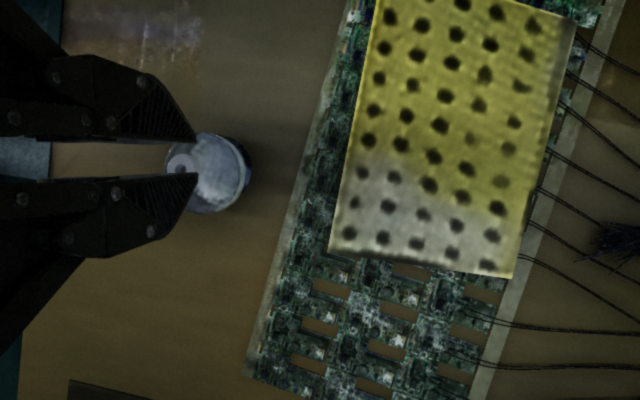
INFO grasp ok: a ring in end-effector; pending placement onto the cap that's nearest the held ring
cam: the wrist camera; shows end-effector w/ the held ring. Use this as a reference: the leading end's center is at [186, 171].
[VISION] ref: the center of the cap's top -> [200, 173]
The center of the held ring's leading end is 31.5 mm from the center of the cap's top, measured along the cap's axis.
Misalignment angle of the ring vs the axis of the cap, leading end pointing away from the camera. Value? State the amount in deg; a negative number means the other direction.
-3
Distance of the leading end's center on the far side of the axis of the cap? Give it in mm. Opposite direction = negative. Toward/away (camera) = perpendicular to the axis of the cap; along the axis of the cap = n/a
-8
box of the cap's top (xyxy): [162, 132, 239, 214]
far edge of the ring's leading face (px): [171, 171]
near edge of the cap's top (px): [240, 174]
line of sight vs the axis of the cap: 25°
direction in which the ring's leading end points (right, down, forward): [0.20, 0.03, 0.98]
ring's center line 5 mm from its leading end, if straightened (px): [181, 171]
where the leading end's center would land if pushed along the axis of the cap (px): [213, 171]
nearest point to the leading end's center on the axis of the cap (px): [171, 173]
